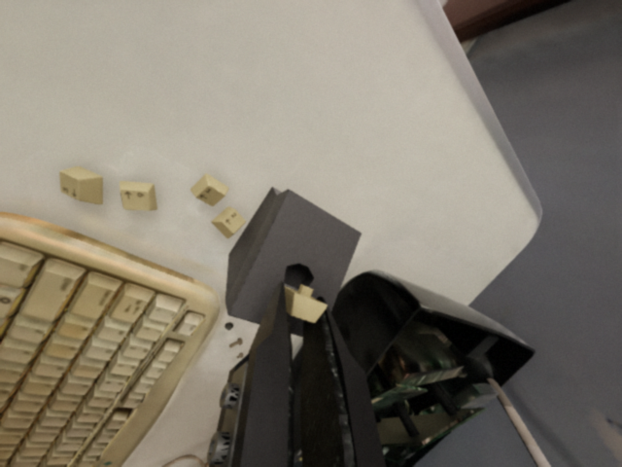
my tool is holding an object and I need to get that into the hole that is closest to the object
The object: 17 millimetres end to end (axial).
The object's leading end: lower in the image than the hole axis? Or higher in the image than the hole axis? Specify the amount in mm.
Lower, 5.6 mm
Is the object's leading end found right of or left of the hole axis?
Left
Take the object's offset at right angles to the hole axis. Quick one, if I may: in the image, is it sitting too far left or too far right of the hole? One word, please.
left
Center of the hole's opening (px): [298, 277]
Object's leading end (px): [294, 295]
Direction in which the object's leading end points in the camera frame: [-0.44, 0.01, 0.90]
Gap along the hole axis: 13.9 mm
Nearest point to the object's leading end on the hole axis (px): [309, 282]
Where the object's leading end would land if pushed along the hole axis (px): [285, 288]
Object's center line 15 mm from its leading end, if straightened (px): [307, 305]
